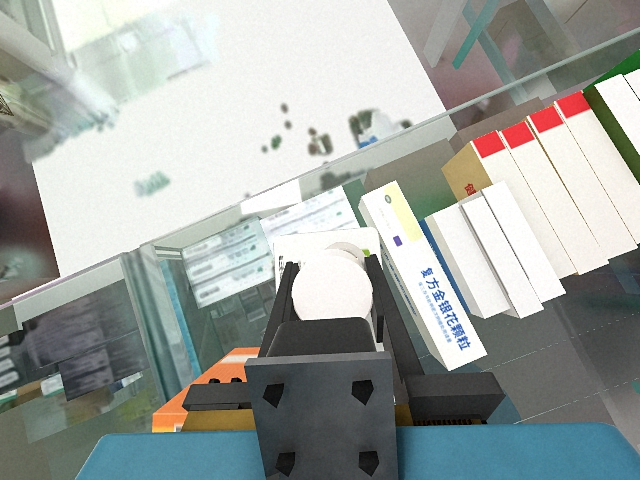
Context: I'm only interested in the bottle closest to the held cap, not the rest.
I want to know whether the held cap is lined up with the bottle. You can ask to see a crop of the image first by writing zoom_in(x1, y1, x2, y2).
zoom_in(280, 220, 380, 320)
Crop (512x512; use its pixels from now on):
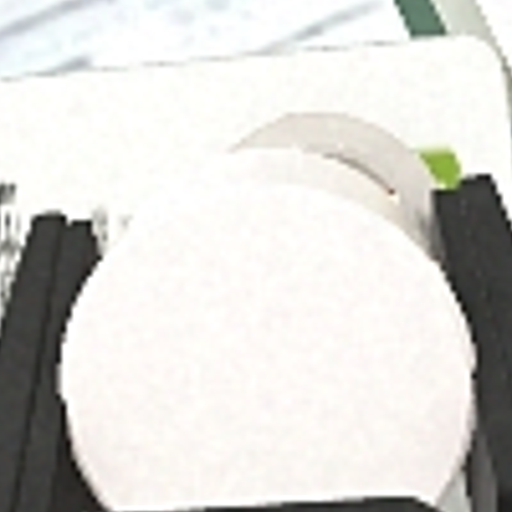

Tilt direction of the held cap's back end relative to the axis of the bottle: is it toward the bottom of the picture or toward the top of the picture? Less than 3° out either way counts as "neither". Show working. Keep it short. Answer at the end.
Leading end at [271, 316]
20 mm back along its center line: [267, 370]
If it were straight, that would be at [266, 331]
The difference has a component of 39.1 px toward the bottom of the picture
At about 10.04 px/mm, that's 39.1 / 10.04 = 3.9 mm
Its back end leans asin(3.9 / 20) = 11° that way, so its leading end points toward the top of the picture
So: Down

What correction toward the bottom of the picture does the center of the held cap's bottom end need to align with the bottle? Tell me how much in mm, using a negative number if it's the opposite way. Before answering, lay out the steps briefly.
Leading end at [271, 316], bottle at [322, 239]
Gap along the axis ≈ 20.7 mm
Pushed straight on, it lands at [275, 305]
Its miss has a component of 66.2 px toward the bottom of the picture
Scale that way ≈ 7.43 px/mm
Offset = 66.2 / 7.43 = 8.9 mm
So: -8.9

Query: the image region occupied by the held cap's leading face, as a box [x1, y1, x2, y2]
[103, 148, 443, 481]

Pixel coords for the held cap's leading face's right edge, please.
[444, 317]

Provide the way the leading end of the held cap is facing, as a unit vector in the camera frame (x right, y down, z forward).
[0.08, -0.09, 0.99]

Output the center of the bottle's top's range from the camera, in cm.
16.2 cm

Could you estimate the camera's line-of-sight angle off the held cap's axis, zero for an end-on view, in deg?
16°
